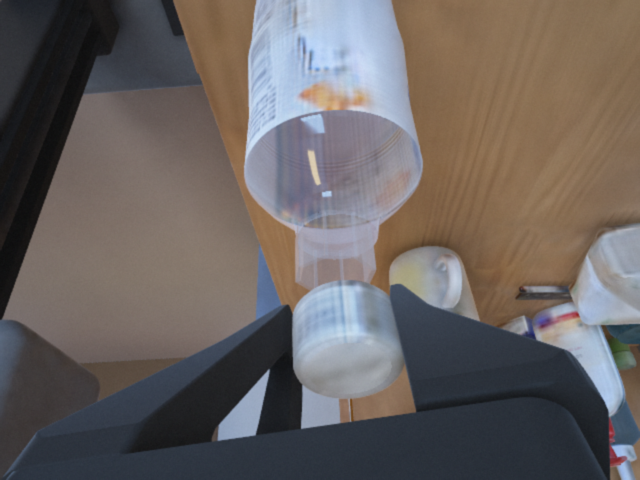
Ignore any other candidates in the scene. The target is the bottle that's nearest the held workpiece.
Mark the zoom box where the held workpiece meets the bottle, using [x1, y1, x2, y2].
[240, 210, 460, 430]
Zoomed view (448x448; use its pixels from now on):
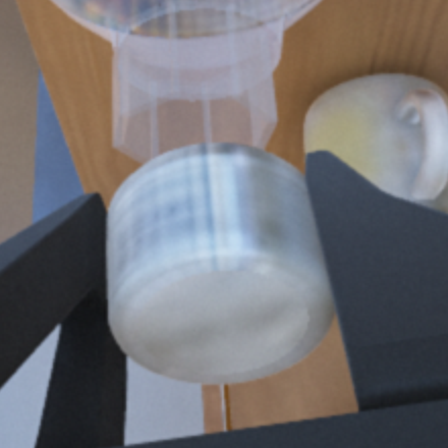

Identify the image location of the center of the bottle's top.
(193, 134)

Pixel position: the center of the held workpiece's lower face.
(212, 209)

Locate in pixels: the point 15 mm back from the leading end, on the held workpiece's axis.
(220, 297)

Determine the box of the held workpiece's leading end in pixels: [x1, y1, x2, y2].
[115, 139, 308, 271]

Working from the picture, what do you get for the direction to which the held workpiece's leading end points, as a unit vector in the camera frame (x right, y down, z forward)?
[-0.03, -0.63, 0.77]

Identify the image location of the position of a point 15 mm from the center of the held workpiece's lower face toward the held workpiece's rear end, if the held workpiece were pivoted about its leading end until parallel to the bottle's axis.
(219, 314)

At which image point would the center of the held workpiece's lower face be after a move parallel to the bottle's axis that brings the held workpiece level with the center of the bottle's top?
(207, 143)

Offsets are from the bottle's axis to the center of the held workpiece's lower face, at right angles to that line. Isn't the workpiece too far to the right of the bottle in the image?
Yes

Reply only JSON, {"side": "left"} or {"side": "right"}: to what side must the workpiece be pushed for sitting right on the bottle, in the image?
{"side": "left"}

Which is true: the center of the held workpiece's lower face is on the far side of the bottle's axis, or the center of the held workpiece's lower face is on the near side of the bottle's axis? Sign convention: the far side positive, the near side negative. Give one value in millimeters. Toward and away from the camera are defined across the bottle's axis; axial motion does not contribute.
2.7

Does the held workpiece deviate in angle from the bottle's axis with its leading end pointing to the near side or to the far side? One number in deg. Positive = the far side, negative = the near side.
17.2
